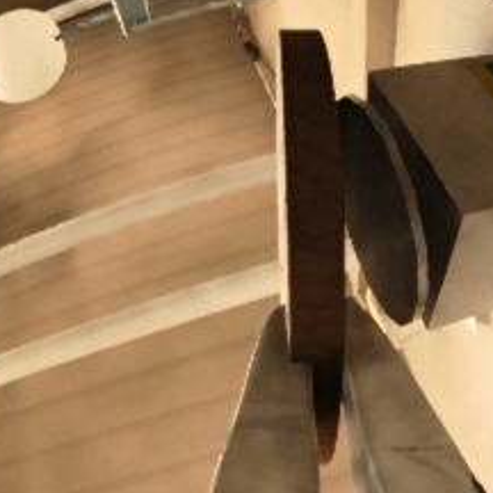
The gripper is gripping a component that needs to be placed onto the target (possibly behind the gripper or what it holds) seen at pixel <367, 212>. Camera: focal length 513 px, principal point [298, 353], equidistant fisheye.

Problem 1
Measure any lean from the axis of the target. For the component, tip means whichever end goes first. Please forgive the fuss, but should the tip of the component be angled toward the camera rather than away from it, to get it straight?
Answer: No

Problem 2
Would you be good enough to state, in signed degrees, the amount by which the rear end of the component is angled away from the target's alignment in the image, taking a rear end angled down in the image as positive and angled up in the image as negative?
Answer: -14.6°

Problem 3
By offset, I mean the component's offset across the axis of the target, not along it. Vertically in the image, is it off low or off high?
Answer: Low
